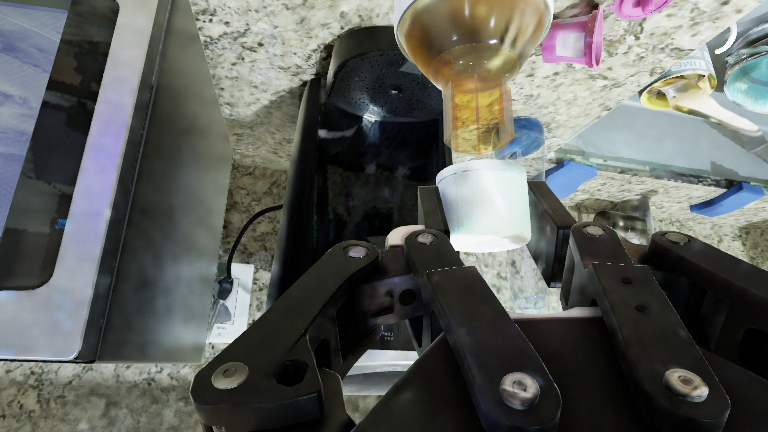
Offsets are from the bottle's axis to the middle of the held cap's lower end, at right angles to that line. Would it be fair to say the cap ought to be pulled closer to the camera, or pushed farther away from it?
pushed
